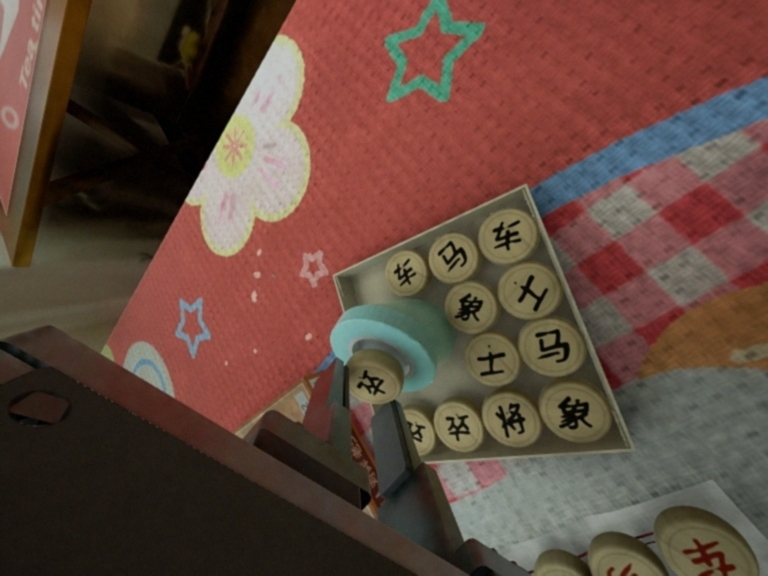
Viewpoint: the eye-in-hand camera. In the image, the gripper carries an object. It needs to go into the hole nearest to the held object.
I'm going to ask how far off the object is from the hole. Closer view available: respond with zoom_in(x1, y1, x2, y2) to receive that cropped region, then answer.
zoom_in(320, 270, 440, 390)
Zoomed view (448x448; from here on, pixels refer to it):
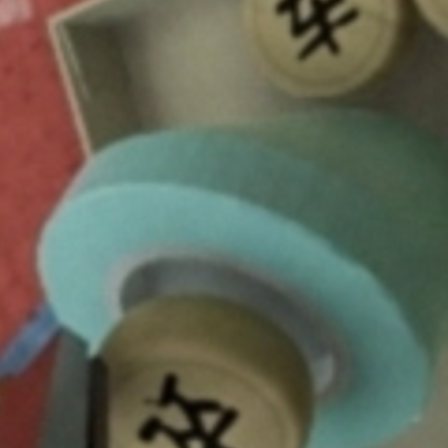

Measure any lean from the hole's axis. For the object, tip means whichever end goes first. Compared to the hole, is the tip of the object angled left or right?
Left.

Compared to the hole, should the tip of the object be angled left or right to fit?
Right.

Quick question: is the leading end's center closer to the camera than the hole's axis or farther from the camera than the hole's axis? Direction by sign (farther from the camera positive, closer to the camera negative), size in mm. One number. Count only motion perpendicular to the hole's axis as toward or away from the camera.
-0.3

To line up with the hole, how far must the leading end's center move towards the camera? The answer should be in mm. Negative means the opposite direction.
-0.3

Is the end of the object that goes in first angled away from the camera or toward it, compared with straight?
away

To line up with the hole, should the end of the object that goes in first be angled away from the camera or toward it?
toward

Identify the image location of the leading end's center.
(210, 365)

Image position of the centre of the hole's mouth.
(223, 334)

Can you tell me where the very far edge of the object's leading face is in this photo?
(184, 430)

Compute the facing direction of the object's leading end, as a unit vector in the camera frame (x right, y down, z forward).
[0.17, -0.50, 0.85]

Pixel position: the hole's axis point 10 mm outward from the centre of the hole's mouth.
(196, 397)

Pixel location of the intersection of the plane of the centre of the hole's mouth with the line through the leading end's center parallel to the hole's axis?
(224, 333)
